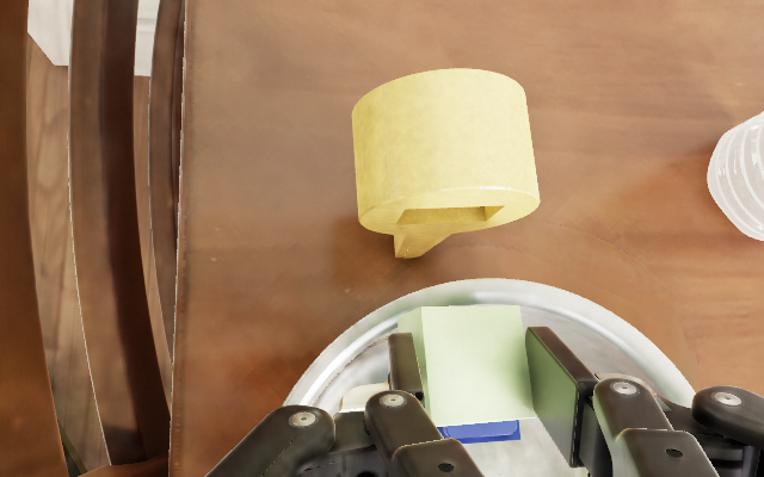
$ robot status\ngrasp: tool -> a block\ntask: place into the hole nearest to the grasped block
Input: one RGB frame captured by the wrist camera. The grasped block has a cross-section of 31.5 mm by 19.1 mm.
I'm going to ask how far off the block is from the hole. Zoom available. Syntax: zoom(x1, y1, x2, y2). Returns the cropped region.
zoom(230, 77, 630, 477)
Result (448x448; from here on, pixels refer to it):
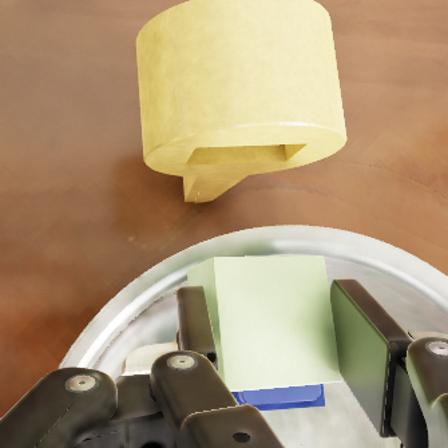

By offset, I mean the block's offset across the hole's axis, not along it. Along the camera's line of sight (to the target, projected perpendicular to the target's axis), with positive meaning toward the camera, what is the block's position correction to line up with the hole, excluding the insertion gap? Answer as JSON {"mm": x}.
{"mm": -12.7}

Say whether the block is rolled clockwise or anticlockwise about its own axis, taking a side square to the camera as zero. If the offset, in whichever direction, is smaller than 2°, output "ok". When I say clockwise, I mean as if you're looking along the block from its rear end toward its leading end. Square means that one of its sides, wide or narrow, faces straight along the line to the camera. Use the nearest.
clockwise

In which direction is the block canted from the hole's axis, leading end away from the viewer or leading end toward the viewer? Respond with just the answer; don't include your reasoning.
away

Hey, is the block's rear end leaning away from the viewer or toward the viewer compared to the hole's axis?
toward

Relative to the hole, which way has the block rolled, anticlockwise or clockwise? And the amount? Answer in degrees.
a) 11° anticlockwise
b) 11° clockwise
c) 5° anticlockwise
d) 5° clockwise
b

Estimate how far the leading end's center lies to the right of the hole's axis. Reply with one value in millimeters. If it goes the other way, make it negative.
-0.2

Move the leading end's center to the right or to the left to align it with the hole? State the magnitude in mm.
0.2 mm right

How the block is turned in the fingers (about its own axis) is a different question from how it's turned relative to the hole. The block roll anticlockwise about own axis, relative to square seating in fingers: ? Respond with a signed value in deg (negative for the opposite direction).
-16
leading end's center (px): [254, 262]
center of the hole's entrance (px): [243, 154]
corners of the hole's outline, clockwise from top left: [195, 147], [308, 143], [286, 161], [184, 165]
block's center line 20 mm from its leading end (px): [262, 339]
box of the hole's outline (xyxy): [184, 143, 308, 165]

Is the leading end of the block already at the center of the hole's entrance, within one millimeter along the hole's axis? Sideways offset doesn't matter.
no
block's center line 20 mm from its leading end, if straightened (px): [261, 339]
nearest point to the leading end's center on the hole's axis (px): [255, 265]
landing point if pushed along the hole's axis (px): [242, 144]
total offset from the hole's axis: 12.7 mm
